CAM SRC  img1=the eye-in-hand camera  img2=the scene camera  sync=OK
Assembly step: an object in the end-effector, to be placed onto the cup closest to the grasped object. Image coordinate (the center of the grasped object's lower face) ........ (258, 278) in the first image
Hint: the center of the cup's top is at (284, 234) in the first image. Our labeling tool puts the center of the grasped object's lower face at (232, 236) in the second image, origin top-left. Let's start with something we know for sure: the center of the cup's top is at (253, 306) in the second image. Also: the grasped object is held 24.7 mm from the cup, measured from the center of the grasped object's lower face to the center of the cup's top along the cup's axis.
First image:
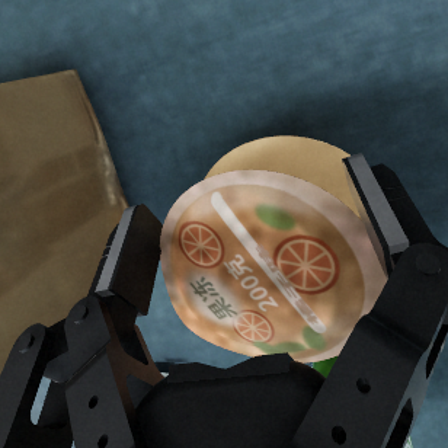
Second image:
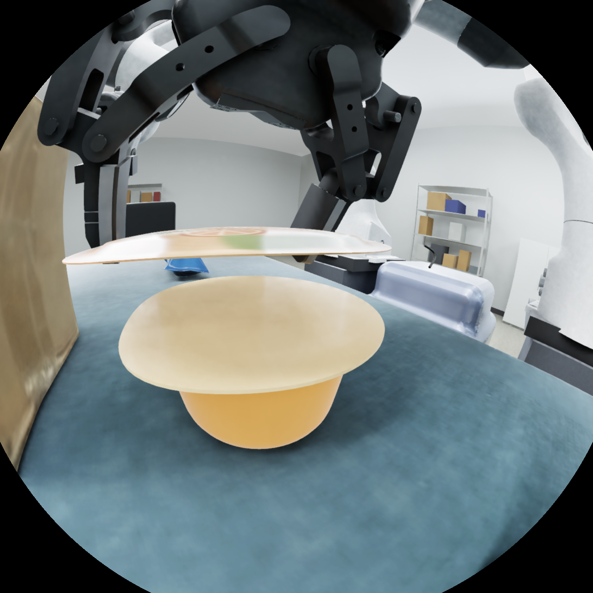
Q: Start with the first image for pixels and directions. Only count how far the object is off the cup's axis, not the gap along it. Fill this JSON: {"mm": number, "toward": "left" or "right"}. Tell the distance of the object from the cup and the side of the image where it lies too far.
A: {"mm": 6.6, "toward": "left"}
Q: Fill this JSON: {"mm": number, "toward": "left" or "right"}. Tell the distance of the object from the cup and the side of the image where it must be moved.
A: {"mm": 6.6, "toward": "right"}
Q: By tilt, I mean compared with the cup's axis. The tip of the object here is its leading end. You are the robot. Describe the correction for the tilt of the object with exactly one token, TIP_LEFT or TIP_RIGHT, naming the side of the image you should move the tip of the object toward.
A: TIP_LEFT
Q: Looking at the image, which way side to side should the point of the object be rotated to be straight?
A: Left
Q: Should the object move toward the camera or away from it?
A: toward
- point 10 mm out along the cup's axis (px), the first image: (281, 248)
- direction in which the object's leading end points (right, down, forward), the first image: [0.27, -0.31, 0.91]
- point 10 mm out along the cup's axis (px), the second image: (253, 278)
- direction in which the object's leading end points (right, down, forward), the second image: [-0.05, 0.95, 0.31]
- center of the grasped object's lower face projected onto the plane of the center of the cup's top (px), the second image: (232, 311)
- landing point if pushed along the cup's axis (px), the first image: (268, 241)
